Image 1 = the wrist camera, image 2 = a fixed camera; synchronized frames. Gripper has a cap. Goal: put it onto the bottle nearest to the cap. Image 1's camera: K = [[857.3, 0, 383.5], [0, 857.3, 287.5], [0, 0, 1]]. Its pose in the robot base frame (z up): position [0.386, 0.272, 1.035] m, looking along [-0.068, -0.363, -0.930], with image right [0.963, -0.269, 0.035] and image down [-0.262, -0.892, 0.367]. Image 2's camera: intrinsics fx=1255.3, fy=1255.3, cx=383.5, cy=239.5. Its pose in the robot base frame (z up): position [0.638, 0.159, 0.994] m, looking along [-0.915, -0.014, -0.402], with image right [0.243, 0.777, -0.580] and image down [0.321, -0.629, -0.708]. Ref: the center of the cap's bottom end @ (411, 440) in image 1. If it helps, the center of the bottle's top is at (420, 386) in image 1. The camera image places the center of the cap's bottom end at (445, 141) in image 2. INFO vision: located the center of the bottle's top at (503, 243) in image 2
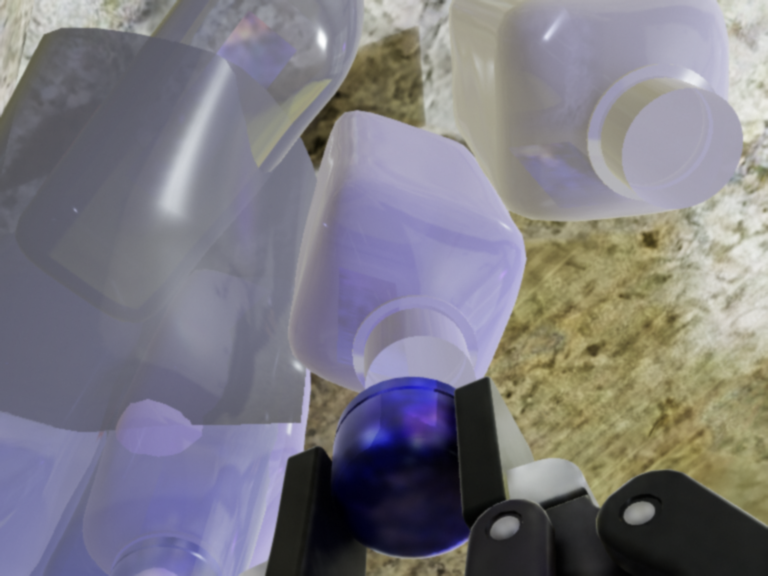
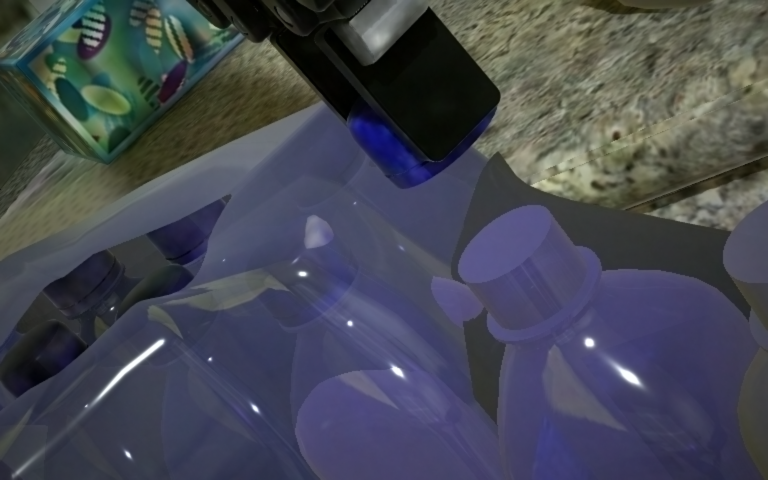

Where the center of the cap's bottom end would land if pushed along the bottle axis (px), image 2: (511, 228)
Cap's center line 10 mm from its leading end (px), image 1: (411, 472)
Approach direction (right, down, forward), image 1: [-0.03, -0.37, 0.93]

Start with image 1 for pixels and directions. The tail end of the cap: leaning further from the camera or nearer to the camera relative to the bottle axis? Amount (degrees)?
5° further
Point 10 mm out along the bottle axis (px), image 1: (424, 407)
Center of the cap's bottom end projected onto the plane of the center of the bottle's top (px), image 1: (403, 376)
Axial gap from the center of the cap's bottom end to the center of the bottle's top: 28.1 mm
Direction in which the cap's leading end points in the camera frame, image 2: [0.65, 0.69, 0.33]

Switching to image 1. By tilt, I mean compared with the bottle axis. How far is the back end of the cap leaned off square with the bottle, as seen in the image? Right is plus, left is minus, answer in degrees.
-4°
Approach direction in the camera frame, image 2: [0.58, 0.71, 0.40]

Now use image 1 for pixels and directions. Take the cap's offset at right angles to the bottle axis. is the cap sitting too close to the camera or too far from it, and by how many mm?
too close to the camera, 3.3 mm

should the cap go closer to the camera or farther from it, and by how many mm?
farther from the camera, 3.3 mm
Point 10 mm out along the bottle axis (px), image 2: (480, 212)
